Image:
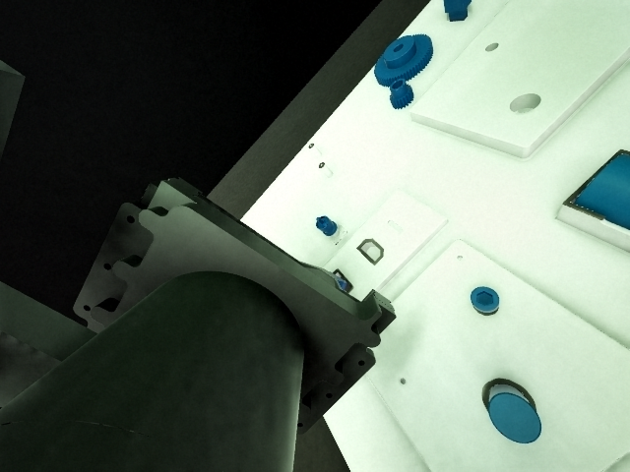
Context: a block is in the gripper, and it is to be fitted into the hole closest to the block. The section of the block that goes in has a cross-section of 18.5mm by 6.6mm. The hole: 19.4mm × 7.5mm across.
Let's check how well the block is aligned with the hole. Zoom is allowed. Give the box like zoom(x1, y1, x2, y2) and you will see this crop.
zoom(280, 240, 380, 340)
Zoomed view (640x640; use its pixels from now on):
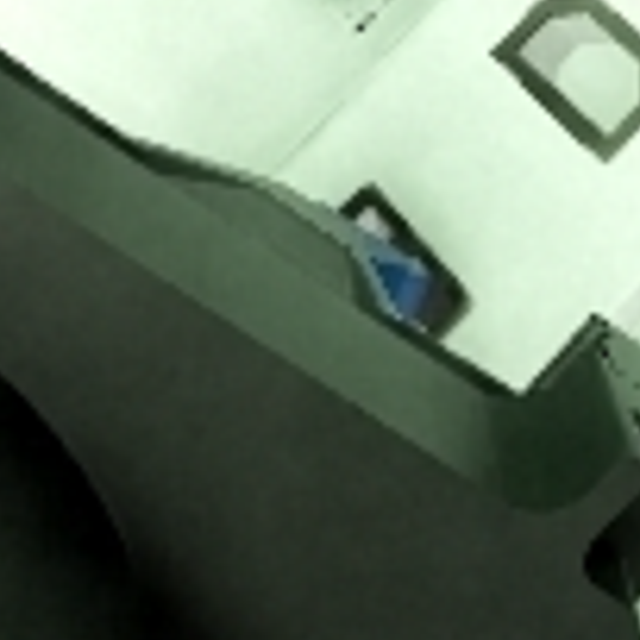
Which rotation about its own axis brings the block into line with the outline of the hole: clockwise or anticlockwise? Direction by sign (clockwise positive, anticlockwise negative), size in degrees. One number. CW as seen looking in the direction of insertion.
15
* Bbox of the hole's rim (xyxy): [330, 202, 453, 345]
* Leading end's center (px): [367, 260]
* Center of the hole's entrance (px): [389, 271]
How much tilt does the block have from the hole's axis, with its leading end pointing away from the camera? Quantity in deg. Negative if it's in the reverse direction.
4
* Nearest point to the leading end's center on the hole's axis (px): [366, 259]
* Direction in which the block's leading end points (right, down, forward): [0.57, 0.17, 0.80]
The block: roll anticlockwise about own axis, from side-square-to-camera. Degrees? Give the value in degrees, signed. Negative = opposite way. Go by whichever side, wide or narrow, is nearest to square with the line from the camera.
-27
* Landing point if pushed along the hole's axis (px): [390, 272]
